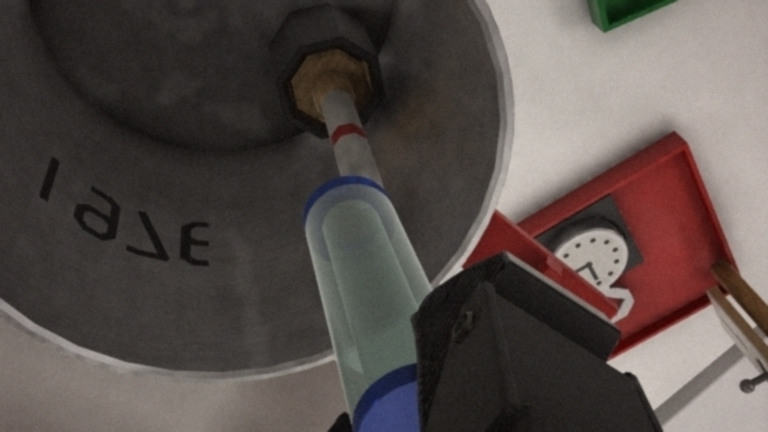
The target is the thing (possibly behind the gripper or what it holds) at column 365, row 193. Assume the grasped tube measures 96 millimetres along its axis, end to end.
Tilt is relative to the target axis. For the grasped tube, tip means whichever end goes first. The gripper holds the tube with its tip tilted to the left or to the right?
The tip is tilted to the left.

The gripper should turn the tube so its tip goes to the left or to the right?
So the tip goes to the right.

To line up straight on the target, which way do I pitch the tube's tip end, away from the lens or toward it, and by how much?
Toward the lens, 5°

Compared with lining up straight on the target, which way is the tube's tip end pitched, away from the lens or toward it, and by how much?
Away from the lens, 5°

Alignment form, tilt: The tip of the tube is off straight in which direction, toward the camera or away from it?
The tip is off straight by 5° away from the camera.

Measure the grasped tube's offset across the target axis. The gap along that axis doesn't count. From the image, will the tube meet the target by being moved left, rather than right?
No
